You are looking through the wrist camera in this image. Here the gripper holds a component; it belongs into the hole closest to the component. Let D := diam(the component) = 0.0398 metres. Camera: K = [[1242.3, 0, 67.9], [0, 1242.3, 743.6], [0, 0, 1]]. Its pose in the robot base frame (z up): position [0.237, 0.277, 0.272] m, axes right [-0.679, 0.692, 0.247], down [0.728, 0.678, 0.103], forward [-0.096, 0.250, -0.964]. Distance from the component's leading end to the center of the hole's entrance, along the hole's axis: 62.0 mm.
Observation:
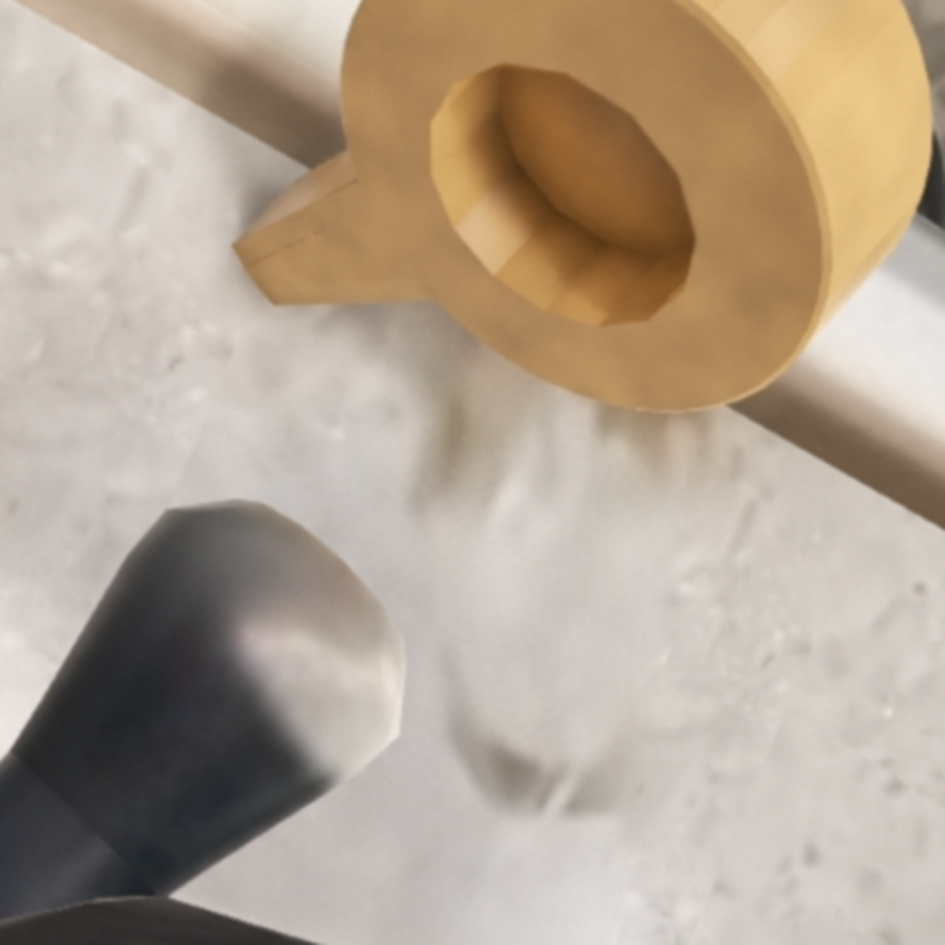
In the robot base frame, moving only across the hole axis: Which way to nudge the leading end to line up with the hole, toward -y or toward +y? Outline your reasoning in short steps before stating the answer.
Move to the right ≈ -10.9 mm, along [0.00, 0.96, 0.27]
Move further from the camera ≈ 4.9 mm, along [0.00, 0.27, -0.96]
y: -10.9 × 0.96 + 4.9 × 0.27 = -9.1 mm
Answer: -y
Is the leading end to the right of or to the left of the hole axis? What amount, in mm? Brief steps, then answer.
Leading end at (315, 586), hole at (553, 204)
Gap along the axis ≈ 62.0 mm
Pushed straight in, it lands at (633, 241)
Its miss has a component of 83.2 px to the right
Scale that way ≈ 7.65 px/mm
Offset = 83.2 / 7.65 = 10.9 mm
Answer: Right, 10.9 mm
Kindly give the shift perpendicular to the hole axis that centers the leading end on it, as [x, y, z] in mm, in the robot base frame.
[0.0, -9.1, -7.7]
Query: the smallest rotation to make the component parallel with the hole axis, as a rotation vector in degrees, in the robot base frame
[0, -2, 1]
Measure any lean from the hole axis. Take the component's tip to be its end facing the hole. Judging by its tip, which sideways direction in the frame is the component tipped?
Right
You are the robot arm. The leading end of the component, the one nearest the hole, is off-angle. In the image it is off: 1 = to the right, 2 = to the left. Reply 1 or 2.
1
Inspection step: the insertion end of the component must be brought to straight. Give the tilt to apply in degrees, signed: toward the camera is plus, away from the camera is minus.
-2°
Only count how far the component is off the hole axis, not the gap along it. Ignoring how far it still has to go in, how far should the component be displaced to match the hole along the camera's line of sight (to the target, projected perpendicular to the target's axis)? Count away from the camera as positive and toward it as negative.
+4.9 mm
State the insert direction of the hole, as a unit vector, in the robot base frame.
[-1.00, 0.00, 0.00]
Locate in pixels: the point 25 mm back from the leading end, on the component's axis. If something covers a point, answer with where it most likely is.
(175, 729)
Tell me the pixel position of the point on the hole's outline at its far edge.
(493, 276)
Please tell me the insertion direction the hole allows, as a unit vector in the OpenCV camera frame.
[0.68, -0.73, 0.10]
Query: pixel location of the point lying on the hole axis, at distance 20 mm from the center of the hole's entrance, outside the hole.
(456, 309)
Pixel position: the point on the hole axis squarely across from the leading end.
(243, 536)
